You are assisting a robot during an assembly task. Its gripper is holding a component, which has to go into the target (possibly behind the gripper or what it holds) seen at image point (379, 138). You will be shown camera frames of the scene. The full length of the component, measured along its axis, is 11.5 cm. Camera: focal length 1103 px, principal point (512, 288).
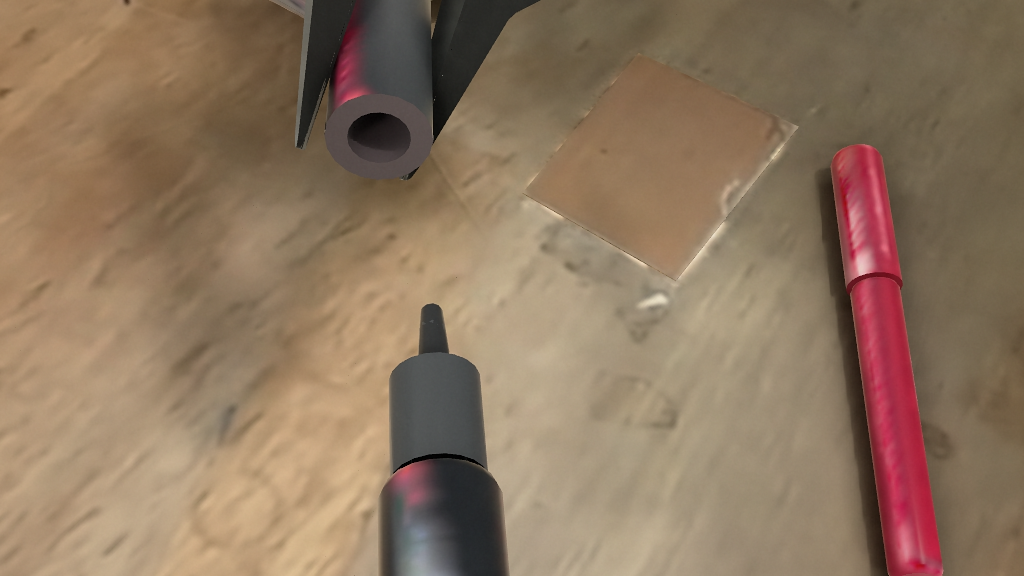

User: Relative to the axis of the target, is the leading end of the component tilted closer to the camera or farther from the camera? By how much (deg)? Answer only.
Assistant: closer, 1°

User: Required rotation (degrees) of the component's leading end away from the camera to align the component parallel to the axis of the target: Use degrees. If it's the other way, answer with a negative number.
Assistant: 1

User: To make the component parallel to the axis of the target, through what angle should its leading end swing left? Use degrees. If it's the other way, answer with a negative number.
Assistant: -2

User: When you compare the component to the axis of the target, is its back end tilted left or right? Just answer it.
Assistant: right

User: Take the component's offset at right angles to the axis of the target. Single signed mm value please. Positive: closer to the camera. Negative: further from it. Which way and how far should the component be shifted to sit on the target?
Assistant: 10.6
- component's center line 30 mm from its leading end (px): (440, 500)
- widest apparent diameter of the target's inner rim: 64 px
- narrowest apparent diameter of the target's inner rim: 50 px
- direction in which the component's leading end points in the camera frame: [-0.08, -0.73, 0.68]
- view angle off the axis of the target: 38°
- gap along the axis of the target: 23.4 mm
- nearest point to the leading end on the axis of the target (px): (374, 251)
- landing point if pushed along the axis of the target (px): (429, 195)
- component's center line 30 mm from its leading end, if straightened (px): (433, 497)
